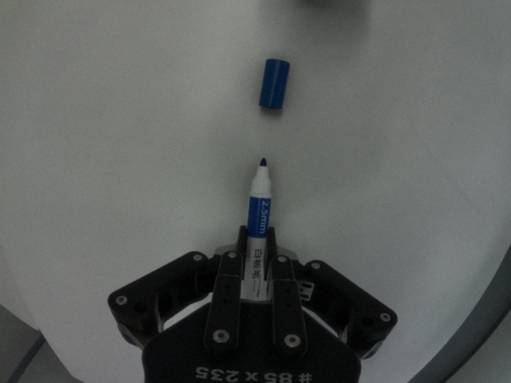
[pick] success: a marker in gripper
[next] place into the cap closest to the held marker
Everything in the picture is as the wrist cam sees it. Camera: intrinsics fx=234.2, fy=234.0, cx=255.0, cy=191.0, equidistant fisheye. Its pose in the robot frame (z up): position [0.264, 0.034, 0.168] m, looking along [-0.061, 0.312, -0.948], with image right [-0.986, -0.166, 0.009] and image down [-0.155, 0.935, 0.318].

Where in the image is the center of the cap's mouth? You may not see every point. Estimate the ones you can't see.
(270, 107)
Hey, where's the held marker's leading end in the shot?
(264, 157)
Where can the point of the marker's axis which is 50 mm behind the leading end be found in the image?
(257, 229)
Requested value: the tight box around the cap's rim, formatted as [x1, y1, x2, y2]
[260, 105, 280, 109]
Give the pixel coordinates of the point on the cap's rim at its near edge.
(270, 107)
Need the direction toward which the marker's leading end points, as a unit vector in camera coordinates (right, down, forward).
[0.09, -0.99, -0.07]
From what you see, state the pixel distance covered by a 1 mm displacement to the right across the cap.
1.5
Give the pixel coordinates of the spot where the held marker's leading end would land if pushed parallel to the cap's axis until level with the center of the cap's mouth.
(272, 108)
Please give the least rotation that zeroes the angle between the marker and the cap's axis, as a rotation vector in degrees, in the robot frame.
[-14, 0, -4]
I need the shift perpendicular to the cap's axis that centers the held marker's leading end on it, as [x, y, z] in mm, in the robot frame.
[1.8, 0.0, -0.6]
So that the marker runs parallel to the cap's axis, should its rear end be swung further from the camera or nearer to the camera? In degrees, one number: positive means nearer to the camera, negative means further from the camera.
-14.1
